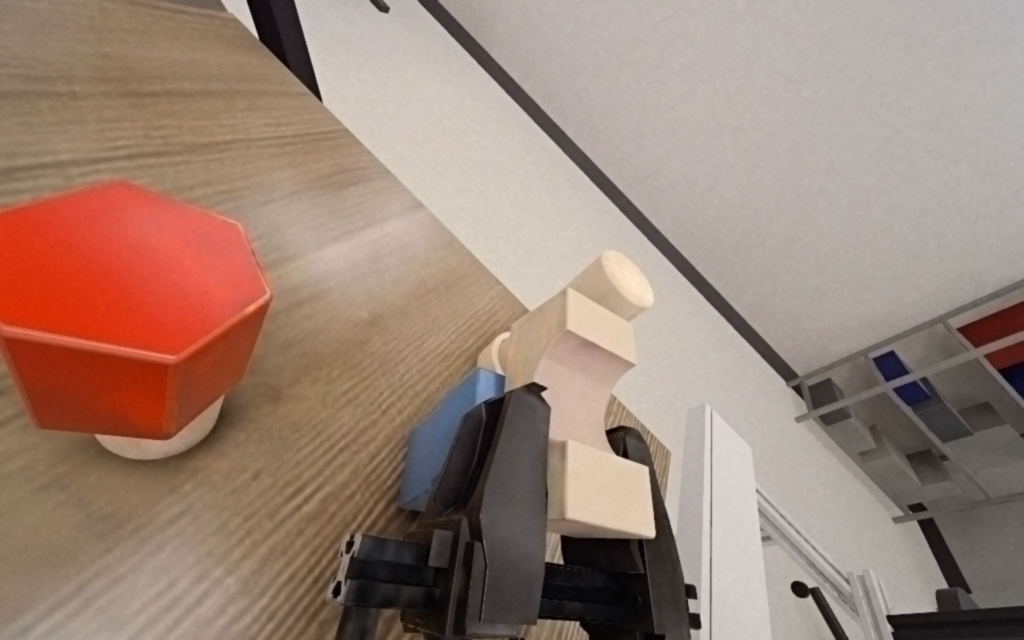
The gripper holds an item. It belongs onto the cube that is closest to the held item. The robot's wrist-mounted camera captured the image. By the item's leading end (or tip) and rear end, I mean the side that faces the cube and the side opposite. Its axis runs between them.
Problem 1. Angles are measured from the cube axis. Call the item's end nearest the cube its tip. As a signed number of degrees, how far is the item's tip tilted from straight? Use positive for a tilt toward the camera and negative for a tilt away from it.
-4°
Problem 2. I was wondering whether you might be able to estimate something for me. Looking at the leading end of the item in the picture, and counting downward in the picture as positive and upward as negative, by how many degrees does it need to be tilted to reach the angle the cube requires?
+7°
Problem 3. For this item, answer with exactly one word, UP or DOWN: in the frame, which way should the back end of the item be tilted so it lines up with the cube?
UP
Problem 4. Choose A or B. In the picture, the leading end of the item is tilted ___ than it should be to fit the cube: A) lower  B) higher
B
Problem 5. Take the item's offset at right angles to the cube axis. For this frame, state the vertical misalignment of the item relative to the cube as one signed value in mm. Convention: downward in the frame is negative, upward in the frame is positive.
-5.5 mm
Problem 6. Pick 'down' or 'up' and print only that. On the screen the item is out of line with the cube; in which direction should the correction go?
up
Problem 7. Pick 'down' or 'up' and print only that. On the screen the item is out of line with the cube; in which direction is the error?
down
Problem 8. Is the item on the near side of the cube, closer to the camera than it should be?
No
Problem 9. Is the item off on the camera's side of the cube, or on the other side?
the other side
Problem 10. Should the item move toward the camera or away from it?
toward
